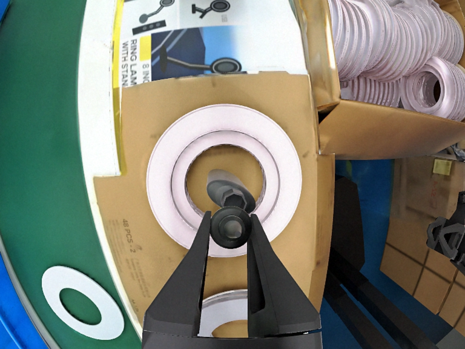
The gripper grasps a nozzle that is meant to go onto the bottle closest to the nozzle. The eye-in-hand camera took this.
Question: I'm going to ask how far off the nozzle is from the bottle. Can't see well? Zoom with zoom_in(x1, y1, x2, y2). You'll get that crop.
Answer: zoom_in(160, 140, 340, 320)
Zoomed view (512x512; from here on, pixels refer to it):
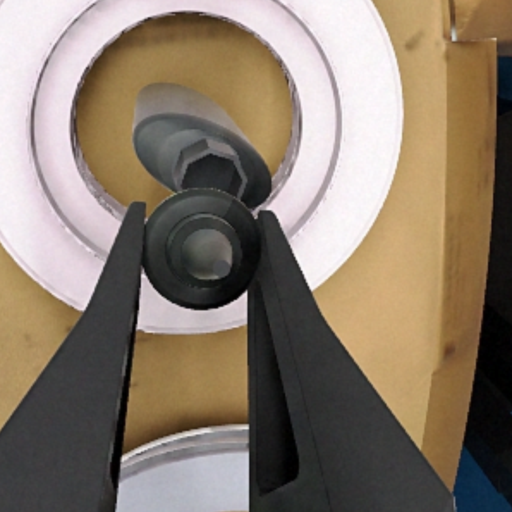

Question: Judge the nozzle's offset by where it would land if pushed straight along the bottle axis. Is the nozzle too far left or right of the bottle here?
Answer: left

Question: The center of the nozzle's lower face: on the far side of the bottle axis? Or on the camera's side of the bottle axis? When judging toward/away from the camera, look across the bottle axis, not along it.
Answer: far side

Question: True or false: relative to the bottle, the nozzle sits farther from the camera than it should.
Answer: True

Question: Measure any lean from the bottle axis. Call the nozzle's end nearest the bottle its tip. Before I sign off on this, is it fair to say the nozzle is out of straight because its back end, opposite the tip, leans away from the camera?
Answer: No
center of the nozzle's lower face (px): (197, 245)
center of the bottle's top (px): (211, 183)
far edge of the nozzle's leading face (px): (215, 297)
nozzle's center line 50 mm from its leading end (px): (220, 267)
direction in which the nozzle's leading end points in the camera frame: [-0.08, 0.17, 0.98]
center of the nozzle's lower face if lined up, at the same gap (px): (229, 229)
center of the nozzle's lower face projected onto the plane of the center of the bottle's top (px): (185, 195)
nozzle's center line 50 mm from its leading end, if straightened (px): (226, 362)
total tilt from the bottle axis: 18°
